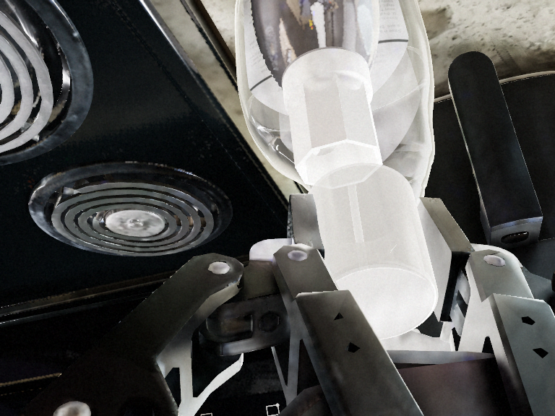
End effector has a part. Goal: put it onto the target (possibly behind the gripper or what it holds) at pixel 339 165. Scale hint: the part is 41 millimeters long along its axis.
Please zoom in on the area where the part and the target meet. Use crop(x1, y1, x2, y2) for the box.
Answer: crop(210, 30, 530, 350)
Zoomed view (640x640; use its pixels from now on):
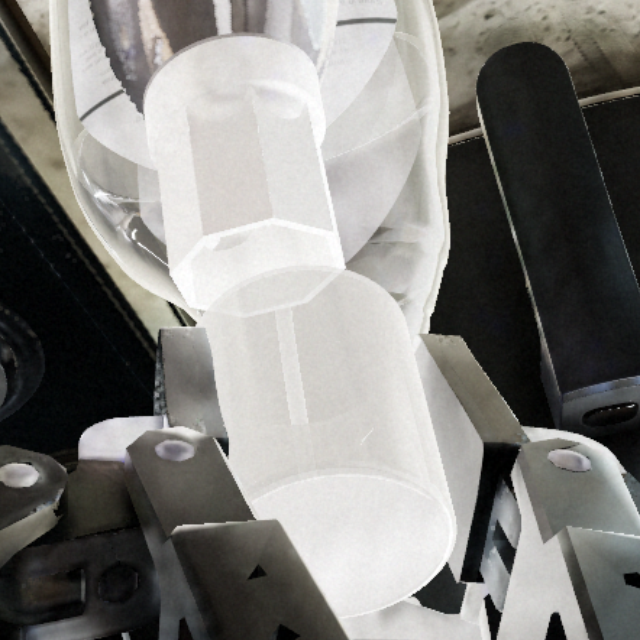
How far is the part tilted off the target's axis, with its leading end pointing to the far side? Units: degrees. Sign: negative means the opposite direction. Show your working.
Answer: If it were straight, the part would be seen about 62° from end-on
It's seen about 42° from end-on
Its rear end leans 62 - 42 = 20° to the near side, so its leading end points to the far side
Answer: +20
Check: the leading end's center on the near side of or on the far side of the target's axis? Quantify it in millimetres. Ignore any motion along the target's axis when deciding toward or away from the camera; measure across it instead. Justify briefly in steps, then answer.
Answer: Leading end at [297, 352], target at [258, 271]
Gap along the axis ≈ 15.6 mm
Pushed straight on, it lands at [283, 273]
Its miss has a component of 6.8 px to the far side
Scale that way ≈ 3.15 px/mm
Offset = 6.8 / 3.15 = 2.2 mm
Answer: Far side, 2.2 mm
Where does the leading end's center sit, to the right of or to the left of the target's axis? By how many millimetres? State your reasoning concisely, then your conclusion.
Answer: Leading end at [297, 352], target at [258, 271]
Gap along the axis ≈ 15.6 mm
Pushed straight on, it lands at [283, 273]
Its miss has a component of 24.7 px right
Scale that way ≈ 5.93 px/mm
Offset = 24.7 / 5.93 = 4.2 mm
Answer: Right, 4.2 mm
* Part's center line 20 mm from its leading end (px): [313, 440]
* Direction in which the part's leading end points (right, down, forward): [-0.01, -0.66, 0.75]
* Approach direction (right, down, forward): [-0.08, -0.87, 0.48]
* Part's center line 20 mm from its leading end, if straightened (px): [317, 464]
